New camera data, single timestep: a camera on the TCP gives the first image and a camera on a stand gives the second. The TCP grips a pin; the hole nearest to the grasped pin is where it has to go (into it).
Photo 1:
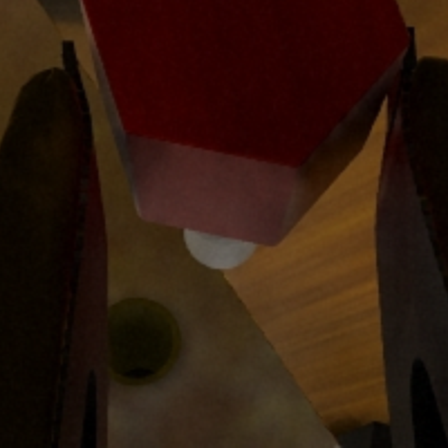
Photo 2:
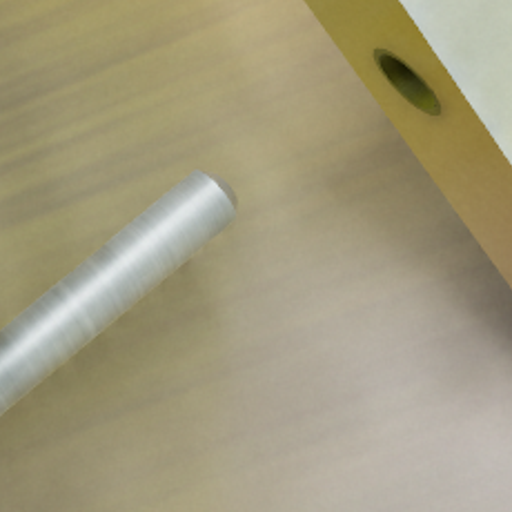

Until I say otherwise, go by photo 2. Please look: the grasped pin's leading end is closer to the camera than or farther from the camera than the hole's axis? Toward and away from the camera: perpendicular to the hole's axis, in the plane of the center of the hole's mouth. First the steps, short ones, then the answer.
Photo 2: leading end at (223, 187), hole at (406, 82)
Photo 1: leading end at (221, 233), hole at (136, 341)
Let g be the gap along the axis, d the offset away from photo 2's camera, and s the offset downward in photo 2
s ≈ -5.6 mm
In photo 2 it looks 23.7 mm out along the axis: 0.96 g + 0.28 d + 0.01 s = 23.7
In photo 1 it looks 10.4 mm out along the axis: 0.25 g + 0.81 d + 0.52 s = 10.4
Solving: g = 21.9 mm, d = 9.7 mm
Answer: farther
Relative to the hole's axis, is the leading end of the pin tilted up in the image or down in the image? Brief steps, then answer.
Leading end at (223, 187)
30 mm back along its center line: (36, 342)
If it were straight, that would be at (45, 353)
The difference has a component of 13.5 px up in the image
At about 8.16 px/mm, that's 13.5 / 8.16 = 1.7 mm
Its rear end leans asin(1.7 / 30) = 3° that way, so its leading end points down in the image
Answer: down
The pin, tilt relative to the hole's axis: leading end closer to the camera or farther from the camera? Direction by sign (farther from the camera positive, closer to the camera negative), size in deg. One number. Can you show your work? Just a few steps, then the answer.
If it were straight, the pin would be seen about 82° from end-on
It's seen about 74° from end-on
Its rear end leans 82 - 74 = 8° closer to the camera, so its leading end points farther from the camera
Answer: 8
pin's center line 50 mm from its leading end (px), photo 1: (231, 120)
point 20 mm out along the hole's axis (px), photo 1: (133, 292)
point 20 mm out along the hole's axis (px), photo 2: (277, 202)
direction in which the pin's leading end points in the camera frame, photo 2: [0.77, -0.63, 0.08]
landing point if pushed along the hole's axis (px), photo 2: (356, 64)
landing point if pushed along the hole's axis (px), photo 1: (215, 292)
